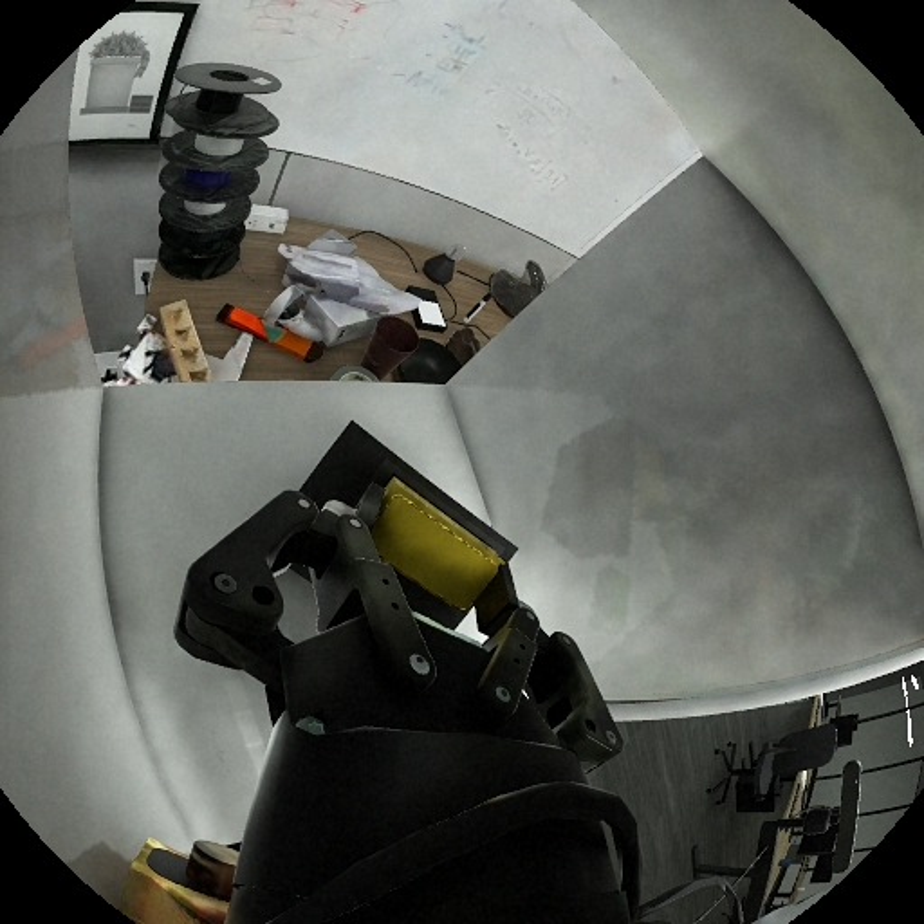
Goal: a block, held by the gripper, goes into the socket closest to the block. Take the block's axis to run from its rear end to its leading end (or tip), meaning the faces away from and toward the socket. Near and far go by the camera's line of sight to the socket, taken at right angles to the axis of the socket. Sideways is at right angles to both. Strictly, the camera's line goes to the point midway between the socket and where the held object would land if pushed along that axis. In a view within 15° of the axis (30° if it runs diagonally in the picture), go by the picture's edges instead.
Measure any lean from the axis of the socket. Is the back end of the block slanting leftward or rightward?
It slants leftward.
